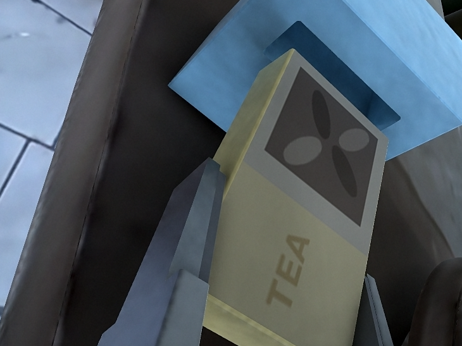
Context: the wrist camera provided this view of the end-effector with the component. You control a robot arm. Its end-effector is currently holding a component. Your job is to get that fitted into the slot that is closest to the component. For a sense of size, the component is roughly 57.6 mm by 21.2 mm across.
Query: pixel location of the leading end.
[326, 105]
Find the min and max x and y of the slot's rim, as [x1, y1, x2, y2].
[261, 19, 402, 141]
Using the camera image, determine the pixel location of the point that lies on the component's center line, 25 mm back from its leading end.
[310, 151]
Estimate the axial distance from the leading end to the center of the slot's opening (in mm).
7.7
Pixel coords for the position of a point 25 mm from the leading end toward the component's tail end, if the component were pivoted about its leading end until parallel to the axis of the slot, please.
[310, 149]
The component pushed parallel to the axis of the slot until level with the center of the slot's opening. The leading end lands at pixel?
[330, 93]
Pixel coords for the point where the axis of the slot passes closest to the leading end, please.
[328, 97]
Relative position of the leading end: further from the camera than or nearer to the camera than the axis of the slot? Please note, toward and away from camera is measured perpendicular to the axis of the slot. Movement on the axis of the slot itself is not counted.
further
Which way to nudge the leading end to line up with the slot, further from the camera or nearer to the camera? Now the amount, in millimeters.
4.5 mm nearer
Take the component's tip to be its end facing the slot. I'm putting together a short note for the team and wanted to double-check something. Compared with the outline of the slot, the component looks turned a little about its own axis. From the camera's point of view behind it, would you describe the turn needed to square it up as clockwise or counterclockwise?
Counterclockwise
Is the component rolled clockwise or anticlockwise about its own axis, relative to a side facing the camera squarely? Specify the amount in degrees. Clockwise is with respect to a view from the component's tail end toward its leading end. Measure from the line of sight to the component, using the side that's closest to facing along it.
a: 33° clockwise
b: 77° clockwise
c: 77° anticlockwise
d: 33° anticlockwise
a
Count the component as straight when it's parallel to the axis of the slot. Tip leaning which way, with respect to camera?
Toward the camera.
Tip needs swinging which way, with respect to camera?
Away from the camera.
